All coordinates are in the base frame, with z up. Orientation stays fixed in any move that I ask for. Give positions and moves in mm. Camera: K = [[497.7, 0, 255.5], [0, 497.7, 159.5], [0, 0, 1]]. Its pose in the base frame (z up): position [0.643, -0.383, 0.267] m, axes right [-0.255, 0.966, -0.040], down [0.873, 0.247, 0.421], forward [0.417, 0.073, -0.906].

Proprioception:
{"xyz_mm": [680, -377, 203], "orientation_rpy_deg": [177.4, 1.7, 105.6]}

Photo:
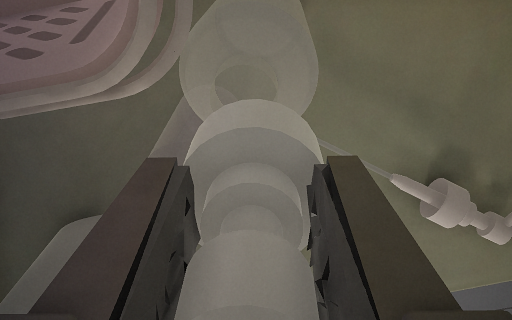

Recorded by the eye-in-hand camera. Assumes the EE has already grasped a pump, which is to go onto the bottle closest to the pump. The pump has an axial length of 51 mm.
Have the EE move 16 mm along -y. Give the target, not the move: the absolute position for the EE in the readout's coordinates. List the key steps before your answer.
Now at [680, -377, 203]
Move by [0, -16, 0]
x: 680 + 0 = 680
y: -377 - 16 = -393
z: 203 + 0 = 203
So: [680, -393, 203]
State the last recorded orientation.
[177.4, 1.7, 105.6]
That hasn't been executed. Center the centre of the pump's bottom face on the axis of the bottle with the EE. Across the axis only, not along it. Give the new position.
[684, -381, 203]
